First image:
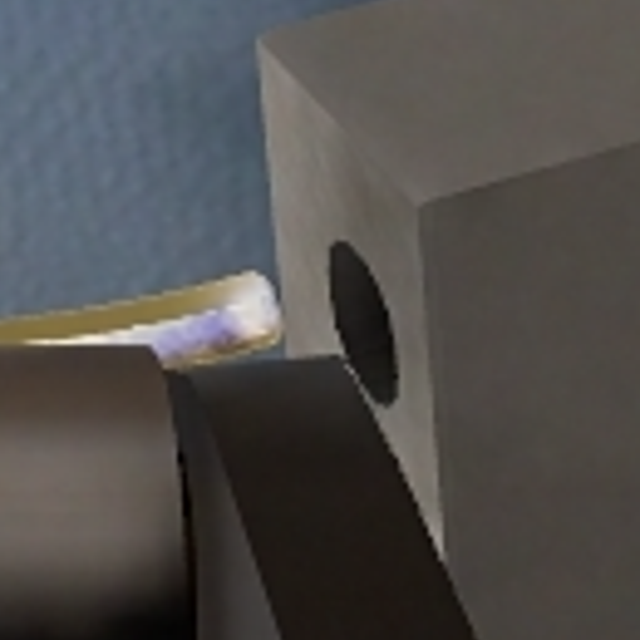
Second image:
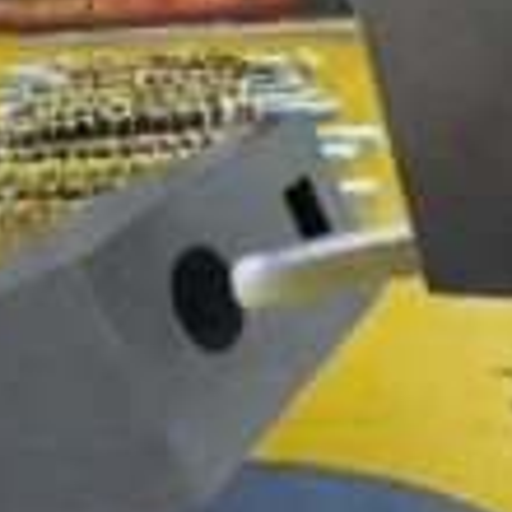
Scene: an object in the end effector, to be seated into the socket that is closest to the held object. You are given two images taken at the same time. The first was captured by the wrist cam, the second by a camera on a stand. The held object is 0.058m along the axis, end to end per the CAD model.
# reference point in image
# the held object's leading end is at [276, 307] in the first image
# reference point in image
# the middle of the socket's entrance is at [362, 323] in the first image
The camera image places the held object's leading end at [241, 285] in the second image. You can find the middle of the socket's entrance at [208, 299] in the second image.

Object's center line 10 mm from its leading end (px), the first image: [66, 334]
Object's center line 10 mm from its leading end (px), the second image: [377, 258]
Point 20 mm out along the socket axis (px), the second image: [481, 205]
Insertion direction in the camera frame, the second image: [-0.89, 0.23, 0.40]
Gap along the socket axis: 4.4 mm
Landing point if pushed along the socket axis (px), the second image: [185, 305]
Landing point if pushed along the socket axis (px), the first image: [365, 282]
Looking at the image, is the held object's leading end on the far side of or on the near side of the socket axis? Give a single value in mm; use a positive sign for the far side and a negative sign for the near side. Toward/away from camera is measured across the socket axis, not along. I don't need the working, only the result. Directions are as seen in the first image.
-2.2
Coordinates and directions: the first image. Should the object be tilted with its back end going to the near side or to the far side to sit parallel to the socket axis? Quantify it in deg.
0°
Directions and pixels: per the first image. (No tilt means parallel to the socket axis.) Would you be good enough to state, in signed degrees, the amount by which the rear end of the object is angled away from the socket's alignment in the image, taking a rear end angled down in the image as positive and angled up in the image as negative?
-8°
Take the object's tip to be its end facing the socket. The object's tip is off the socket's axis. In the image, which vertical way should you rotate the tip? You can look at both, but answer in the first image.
Up
